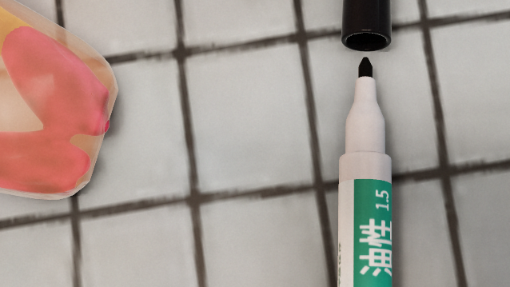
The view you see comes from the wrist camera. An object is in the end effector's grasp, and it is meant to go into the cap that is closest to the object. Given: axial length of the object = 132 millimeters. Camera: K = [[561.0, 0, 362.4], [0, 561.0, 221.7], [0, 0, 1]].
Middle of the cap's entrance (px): (366, 42)
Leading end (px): (365, 58)
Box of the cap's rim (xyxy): [346, 33, 386, 50]
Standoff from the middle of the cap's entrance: 3.8 mm
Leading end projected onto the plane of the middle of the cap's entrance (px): (365, 45)
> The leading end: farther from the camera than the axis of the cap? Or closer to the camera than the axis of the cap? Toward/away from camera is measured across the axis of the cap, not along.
Farther
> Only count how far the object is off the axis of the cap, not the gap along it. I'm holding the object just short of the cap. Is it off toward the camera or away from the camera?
It's off away from the camera.
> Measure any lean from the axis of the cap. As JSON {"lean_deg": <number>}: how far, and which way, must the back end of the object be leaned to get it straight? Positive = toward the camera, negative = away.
{"lean_deg": -4}
